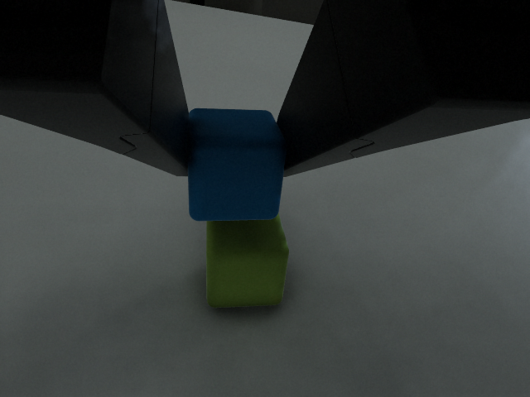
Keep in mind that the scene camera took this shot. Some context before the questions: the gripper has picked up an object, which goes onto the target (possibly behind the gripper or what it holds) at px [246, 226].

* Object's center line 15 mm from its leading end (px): (233, 158)
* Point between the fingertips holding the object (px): (224, 165)
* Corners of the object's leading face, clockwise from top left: (190, 180), (264, 180), (278, 222), (190, 224)
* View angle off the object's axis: 57 degrees
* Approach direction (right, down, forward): [-0.08, 0.85, 0.53]
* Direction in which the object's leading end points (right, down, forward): [-0.09, 0.84, 0.53]
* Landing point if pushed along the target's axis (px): (230, 228)
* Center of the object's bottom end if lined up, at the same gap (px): (247, 198)
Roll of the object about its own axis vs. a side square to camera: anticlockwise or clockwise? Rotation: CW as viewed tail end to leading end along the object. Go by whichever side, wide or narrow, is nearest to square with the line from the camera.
Anticlockwise
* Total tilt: 1 degree
